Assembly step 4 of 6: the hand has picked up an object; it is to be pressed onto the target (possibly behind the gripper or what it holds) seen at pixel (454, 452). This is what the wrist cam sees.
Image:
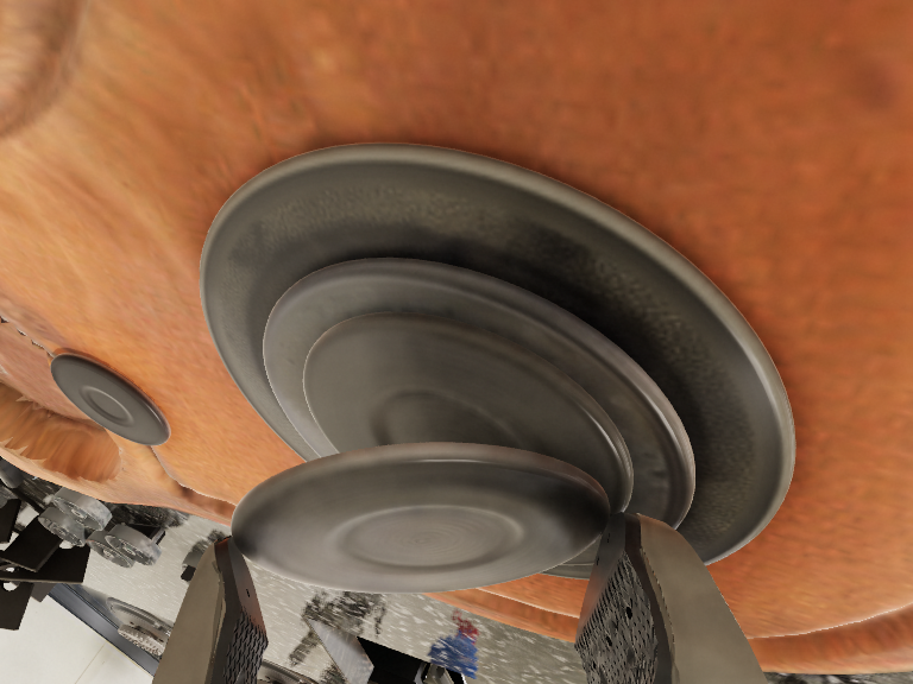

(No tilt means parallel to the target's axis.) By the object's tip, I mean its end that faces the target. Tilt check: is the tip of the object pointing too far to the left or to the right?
left

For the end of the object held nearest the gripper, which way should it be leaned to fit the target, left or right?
left

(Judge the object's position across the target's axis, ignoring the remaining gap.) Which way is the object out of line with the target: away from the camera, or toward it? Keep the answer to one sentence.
It is out of line away from the camera.

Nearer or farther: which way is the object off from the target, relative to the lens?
Farther
